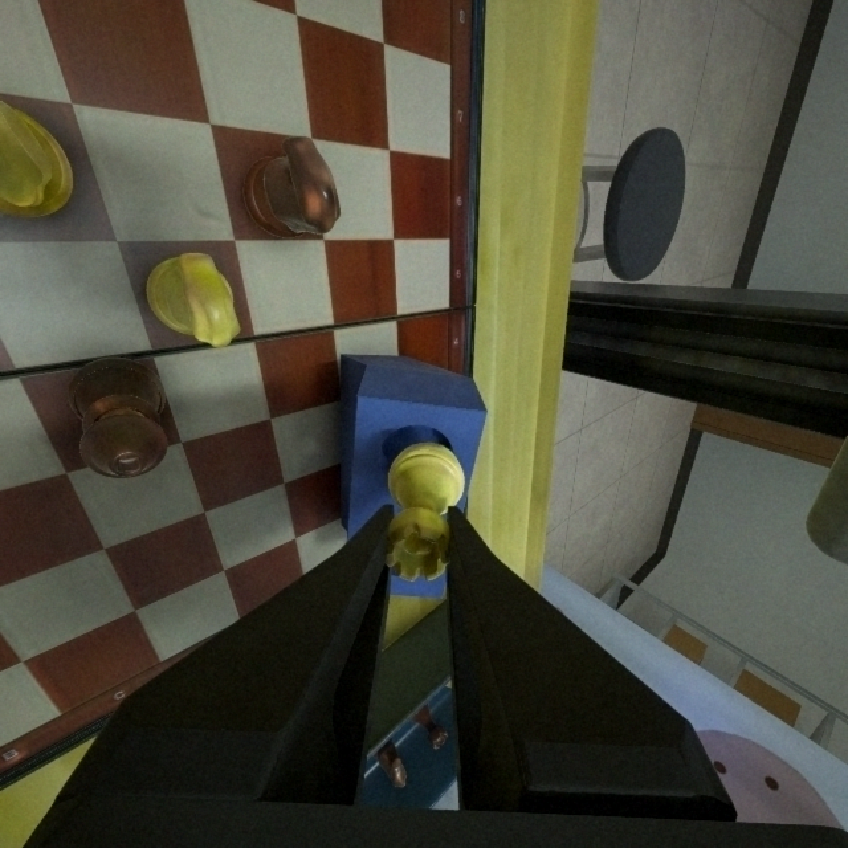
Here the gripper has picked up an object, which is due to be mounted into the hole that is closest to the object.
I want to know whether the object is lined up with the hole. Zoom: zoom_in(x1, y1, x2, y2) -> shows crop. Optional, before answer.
zoom_in(290, 340, 590, 640)
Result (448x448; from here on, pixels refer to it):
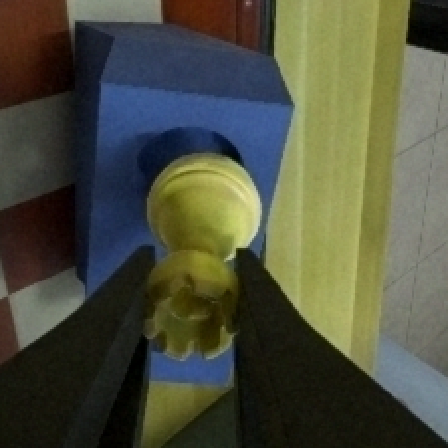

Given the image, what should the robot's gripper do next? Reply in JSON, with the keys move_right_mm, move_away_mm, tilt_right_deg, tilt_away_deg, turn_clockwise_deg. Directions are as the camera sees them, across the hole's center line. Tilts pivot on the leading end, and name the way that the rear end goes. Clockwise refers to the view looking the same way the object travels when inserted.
{"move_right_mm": -3.7, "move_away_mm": 2.1, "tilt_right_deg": 6, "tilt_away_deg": 4, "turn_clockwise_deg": 0}

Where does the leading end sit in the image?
(205, 196)

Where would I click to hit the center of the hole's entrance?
(189, 176)

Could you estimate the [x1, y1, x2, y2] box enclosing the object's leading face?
[155, 150, 255, 238]

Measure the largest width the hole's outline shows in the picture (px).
112 px

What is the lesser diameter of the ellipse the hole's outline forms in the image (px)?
95 px

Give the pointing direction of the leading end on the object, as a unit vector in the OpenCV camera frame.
[0.07, -0.38, 0.92]

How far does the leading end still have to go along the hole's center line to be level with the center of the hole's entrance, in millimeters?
12.2 mm

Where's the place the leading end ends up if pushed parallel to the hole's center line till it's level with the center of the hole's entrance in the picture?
(203, 168)

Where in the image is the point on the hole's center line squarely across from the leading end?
(189, 204)

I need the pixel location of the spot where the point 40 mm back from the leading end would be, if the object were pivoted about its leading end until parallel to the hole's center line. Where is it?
(214, 329)

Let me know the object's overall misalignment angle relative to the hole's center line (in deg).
7°
